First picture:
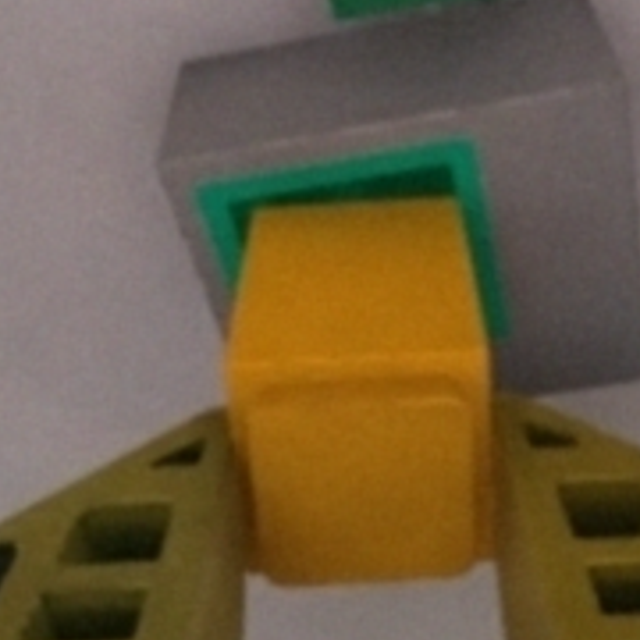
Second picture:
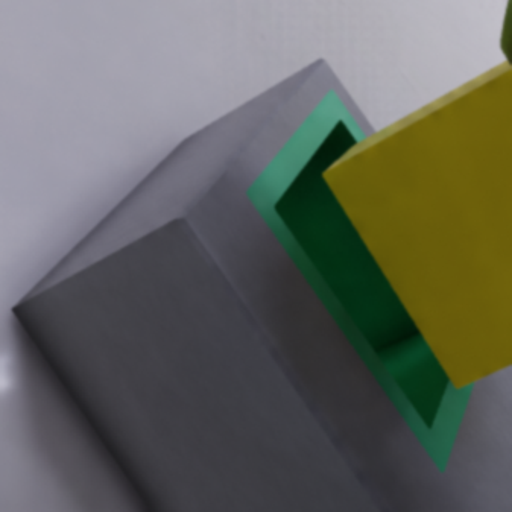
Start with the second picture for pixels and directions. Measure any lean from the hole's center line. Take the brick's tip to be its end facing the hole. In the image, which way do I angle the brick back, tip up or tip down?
Tip up
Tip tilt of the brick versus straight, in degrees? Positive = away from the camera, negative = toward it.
-12°
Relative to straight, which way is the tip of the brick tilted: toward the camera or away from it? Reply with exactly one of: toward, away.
toward
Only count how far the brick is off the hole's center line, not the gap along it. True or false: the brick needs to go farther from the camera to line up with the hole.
True
